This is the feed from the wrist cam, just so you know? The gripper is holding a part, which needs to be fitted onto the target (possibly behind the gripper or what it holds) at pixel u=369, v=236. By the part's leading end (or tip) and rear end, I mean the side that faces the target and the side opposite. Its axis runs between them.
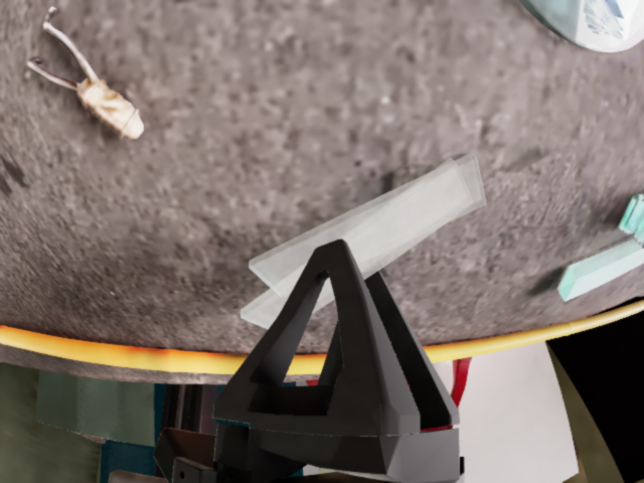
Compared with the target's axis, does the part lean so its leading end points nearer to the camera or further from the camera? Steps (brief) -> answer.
If it were straight, the part would be seen about 46° from end-on
It's seen about 50° from end-on
Its rear end leans 50 - 46 = 4° further from the camera, so its leading end points nearer to the camera
So: Nearer
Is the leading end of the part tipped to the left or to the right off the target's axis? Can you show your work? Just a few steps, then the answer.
Leading end at (351, 256)
10 mm back along its center line: (358, 272)
If it were straight, that would be at (355, 272)
The difference has a component of 3.1 px to the right
At about 2.33 px/mm, that's 3.1 / 2.33 = 1.3 mm
Its rear end leans asin(1.3 / 10) = 7° that way, so its leading end points to the left
So: Left
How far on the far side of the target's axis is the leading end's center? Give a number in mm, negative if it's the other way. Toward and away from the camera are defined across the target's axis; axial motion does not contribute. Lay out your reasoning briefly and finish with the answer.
Leading end at (351, 256), target at (369, 236)
Gap along the axis ≈ 7.8 mm
Pushed straight on, it lands at (348, 244)
Its miss has a component of 3.0 px further from the camera
Scale that way ≈ 1.57 px/mm
Offset = 3.0 / 1.57 = 1.9 mm
So: 1.9
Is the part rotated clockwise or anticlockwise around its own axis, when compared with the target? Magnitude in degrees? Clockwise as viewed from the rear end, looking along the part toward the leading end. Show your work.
Across its leading end, its midline runs from (259, 319) to (460, 178)
Matched to the target, that would run from (247, 312) to (464, 191)
So it's rolled about 9° anticlockwise
So: 9° anticlockwise
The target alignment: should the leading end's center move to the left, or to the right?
Right
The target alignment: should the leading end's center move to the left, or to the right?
Right
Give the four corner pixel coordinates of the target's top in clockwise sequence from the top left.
(246, 267), (477, 156), (487, 205), (281, 298)
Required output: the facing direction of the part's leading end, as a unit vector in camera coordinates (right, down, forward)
[-0.24, -0.67, 0.70]
